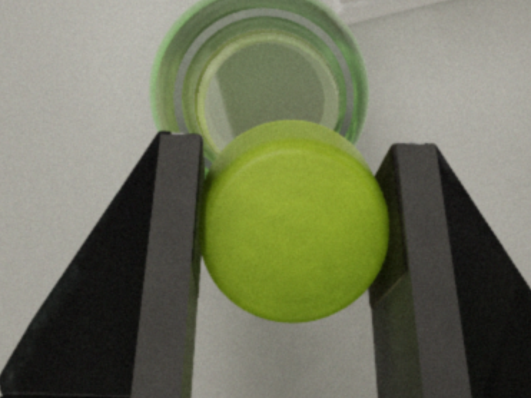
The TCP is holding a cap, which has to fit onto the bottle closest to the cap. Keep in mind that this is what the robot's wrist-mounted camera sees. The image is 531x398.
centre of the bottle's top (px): (271, 108)
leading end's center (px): (289, 206)
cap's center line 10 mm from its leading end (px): (294, 230)
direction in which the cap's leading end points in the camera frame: [-0.03, -0.12, 0.99]
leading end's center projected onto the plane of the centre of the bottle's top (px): (282, 187)
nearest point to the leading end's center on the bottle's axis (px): (276, 115)
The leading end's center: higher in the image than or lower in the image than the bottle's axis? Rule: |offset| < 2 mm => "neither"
lower
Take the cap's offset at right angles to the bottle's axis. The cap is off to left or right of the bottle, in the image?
Right
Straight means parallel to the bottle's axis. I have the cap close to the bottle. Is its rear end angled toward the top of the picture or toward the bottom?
Bottom
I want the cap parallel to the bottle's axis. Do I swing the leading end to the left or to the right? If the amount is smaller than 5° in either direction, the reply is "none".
none
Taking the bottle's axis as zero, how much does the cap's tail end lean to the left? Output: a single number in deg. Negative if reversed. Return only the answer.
+0.4
